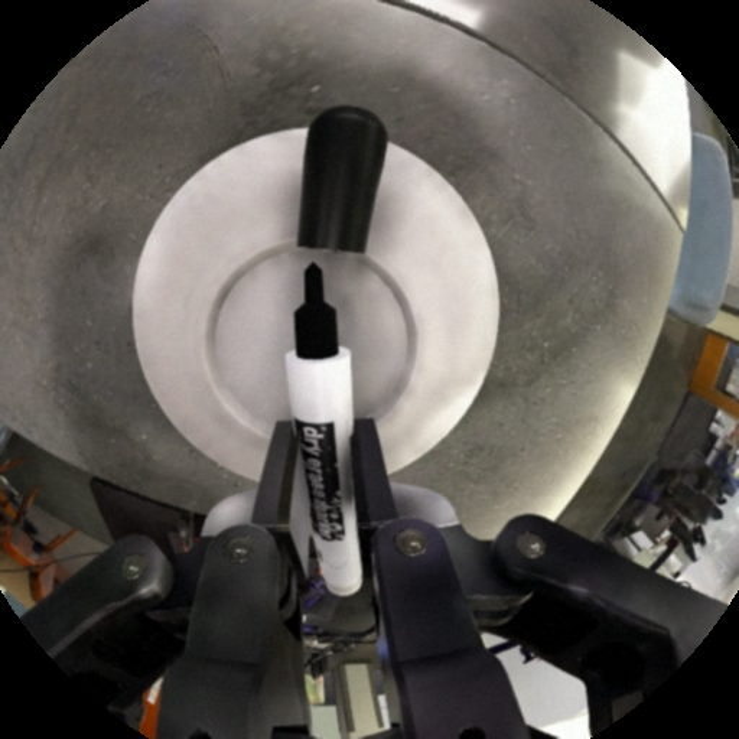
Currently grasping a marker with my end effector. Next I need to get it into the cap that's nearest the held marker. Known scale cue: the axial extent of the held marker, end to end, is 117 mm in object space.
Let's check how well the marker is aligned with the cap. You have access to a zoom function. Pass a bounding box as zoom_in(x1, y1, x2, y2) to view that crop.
zoom_in(260, 200, 430, 370)
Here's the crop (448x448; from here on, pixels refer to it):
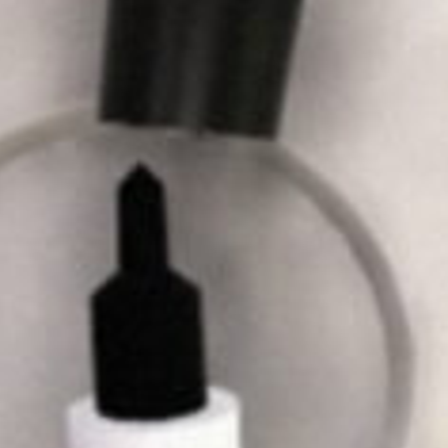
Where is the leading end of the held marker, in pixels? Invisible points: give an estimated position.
(139, 161)
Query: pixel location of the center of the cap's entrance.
(187, 130)
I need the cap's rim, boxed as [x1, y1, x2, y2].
[128, 125, 246, 137]
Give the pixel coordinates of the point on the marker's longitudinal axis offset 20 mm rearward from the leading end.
(151, 394)
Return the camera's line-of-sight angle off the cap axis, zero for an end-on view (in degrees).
89.6 degrees
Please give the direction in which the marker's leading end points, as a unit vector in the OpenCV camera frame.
[-0.02, -0.94, -0.33]
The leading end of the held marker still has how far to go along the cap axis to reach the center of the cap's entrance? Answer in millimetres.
3.0 mm
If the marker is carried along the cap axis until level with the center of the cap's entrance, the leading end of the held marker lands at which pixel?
(143, 126)
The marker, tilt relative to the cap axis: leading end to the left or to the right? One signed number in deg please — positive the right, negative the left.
-8.2
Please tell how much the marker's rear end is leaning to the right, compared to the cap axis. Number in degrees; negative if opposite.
8.2
